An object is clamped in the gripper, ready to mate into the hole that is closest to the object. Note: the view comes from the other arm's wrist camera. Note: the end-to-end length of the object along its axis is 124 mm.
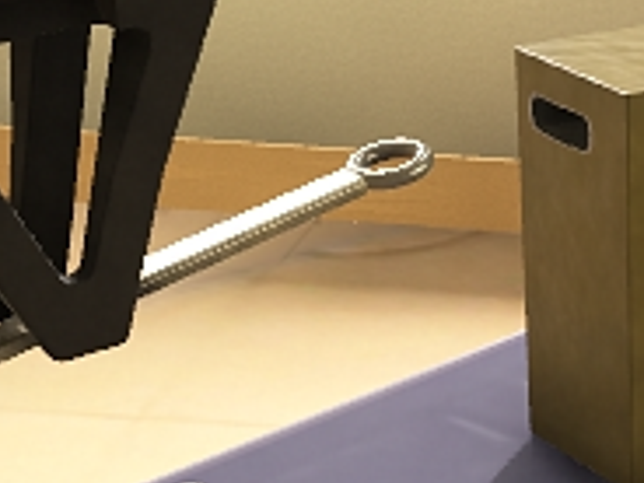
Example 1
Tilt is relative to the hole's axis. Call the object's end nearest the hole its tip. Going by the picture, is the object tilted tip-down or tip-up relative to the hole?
tip-up
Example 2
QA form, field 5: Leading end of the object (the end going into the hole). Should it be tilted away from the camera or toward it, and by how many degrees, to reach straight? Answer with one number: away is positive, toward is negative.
2°
